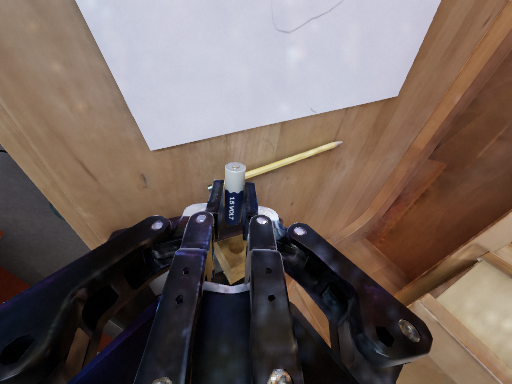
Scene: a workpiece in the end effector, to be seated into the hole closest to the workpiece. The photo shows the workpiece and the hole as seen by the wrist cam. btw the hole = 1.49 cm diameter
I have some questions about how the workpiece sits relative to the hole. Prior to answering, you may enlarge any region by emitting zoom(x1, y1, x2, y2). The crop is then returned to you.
zoom(180, 150, 300, 270)
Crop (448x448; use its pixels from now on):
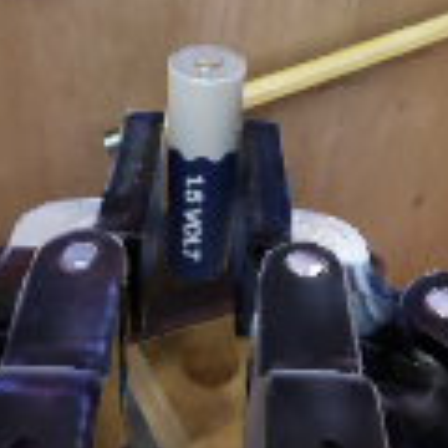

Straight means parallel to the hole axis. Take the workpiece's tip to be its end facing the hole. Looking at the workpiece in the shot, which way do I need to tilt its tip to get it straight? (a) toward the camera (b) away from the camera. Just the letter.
b

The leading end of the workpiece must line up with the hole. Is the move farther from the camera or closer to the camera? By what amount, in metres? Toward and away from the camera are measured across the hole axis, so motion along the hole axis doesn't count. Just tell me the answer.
closer, 0.0005 m

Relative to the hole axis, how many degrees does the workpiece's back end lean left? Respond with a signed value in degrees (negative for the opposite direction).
0

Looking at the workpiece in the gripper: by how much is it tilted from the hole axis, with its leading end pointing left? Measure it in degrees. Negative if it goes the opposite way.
0

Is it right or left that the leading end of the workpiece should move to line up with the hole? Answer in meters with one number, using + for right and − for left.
0.0050

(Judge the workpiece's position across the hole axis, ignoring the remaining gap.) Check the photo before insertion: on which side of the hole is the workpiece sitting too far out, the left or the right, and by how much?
The left, 5.0 mm
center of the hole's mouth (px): [212, 362]
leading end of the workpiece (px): [197, 258]
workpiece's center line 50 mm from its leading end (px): [207, 58]
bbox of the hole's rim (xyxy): [183, 338, 240, 388]
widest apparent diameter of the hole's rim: 57 px
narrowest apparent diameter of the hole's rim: 49 px
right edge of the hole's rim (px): [240, 363]
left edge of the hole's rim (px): [183, 361]
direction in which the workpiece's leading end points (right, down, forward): [-0.11, 0.81, 0.57]
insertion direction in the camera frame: [-0.11, 0.79, 0.60]
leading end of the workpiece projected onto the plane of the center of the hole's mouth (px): [192, 360]
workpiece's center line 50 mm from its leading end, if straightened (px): [206, 63]
